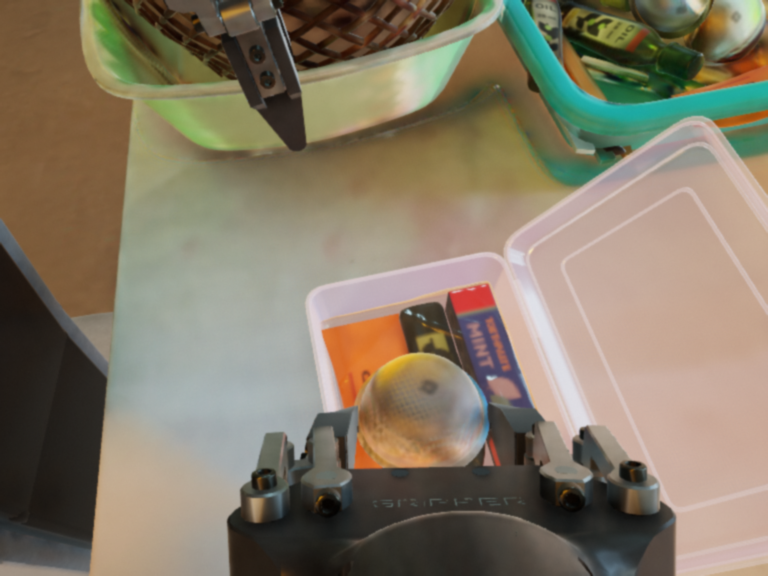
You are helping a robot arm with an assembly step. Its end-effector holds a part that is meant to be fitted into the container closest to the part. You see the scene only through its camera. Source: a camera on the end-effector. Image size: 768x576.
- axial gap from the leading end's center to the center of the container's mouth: 0.018 m
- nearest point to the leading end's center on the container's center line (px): x=449, y=401
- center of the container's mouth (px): x=446, y=413

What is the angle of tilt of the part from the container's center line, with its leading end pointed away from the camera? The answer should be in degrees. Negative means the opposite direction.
-13

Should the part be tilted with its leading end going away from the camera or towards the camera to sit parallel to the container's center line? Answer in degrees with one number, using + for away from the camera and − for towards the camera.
13

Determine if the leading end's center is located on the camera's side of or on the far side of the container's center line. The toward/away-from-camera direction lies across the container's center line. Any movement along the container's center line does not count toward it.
camera's side

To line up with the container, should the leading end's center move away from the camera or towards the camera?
away
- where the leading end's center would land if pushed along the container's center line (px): x=419, y=424

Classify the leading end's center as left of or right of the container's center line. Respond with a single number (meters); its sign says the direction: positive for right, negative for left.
-0.011

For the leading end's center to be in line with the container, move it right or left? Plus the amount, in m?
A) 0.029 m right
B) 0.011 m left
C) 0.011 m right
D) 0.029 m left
C
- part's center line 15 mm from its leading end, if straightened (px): x=422, y=402
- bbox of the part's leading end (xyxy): [353, 357, 489, 479]
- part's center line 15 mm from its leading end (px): x=421, y=394
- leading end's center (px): x=420, y=413
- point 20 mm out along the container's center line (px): x=449, y=400
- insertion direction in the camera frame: [0.02, 0.49, 0.87]
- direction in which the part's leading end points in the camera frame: [0.02, 0.68, 0.74]
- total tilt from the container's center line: 13 degrees
